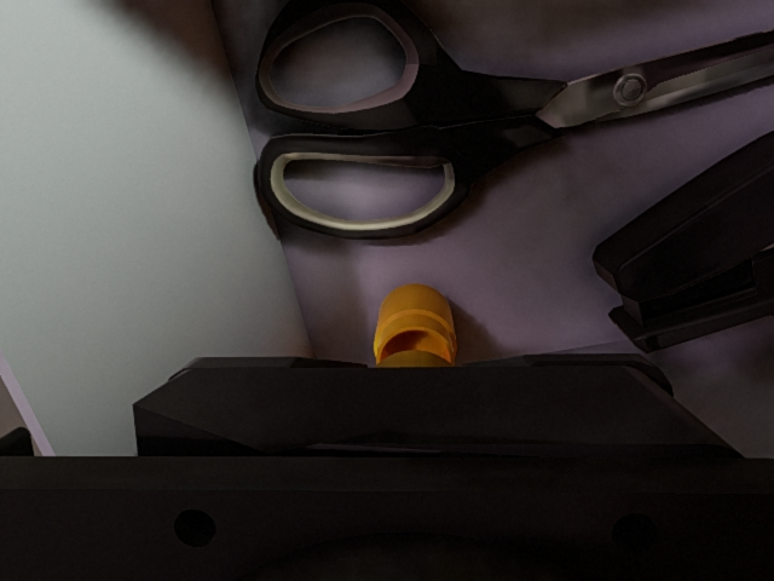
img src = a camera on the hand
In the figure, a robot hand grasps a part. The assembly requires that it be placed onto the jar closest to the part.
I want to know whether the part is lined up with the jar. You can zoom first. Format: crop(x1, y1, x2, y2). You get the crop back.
crop(310, 310, 510, 510)
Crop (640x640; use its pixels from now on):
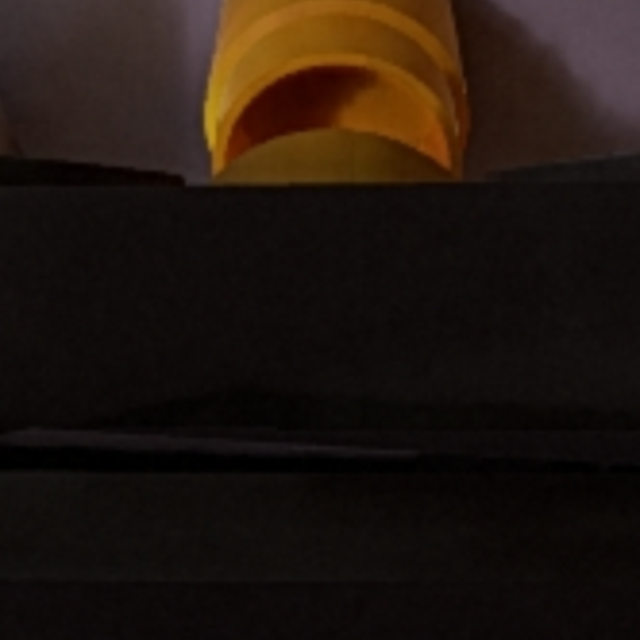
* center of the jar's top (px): [336, 167]
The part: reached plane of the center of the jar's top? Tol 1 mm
no
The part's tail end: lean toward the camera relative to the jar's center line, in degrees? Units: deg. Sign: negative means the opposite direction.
2
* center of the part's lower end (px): [335, 279]
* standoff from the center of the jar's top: 19.8 mm
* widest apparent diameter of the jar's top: 250 px
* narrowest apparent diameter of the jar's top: 222 px
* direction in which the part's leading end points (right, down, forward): [0.05, -0.31, 0.95]
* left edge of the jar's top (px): [211, 166]
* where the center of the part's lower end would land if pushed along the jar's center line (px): [335, 170]
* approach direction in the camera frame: [0.05, -0.34, 0.94]
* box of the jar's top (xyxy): [212, 52, 461, 275]
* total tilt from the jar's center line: 2 degrees
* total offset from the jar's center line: 0.4 mm
